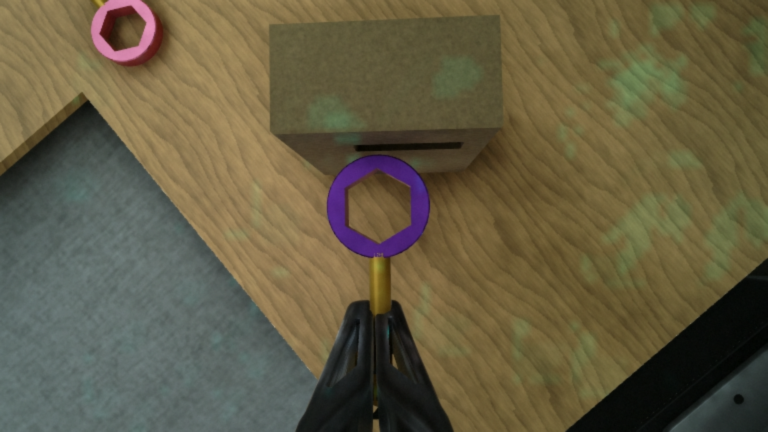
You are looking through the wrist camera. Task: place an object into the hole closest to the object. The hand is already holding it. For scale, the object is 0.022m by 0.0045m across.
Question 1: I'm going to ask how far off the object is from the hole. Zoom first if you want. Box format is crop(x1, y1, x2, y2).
crop(220, 70, 520, 370)
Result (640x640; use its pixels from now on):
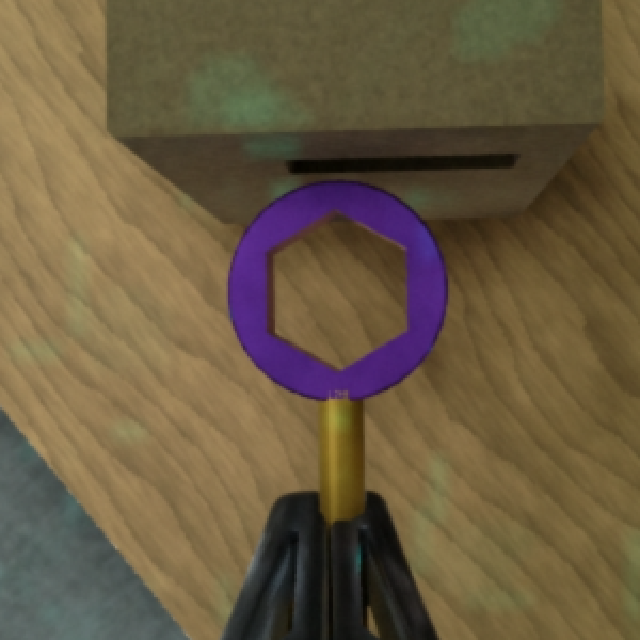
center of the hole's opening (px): (401, 164)
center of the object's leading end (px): (337, 183)
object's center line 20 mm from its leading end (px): (339, 380)
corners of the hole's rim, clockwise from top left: (282, 160), (521, 153), (512, 167), (290, 174)
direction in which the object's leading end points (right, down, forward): [-0.01, -1.00, 0.02]
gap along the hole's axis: 3 mm
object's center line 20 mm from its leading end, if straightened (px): (340, 381)
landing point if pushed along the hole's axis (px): (336, 155)
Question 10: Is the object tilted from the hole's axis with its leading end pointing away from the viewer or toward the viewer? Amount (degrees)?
toward, 2 deg
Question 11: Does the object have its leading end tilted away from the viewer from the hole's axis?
no
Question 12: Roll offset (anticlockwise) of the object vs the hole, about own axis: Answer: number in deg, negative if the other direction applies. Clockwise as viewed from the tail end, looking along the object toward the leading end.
3
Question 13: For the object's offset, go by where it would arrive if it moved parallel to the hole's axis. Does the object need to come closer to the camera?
No.
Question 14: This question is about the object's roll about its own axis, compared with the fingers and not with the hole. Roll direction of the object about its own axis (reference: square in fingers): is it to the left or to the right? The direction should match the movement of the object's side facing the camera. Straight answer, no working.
left
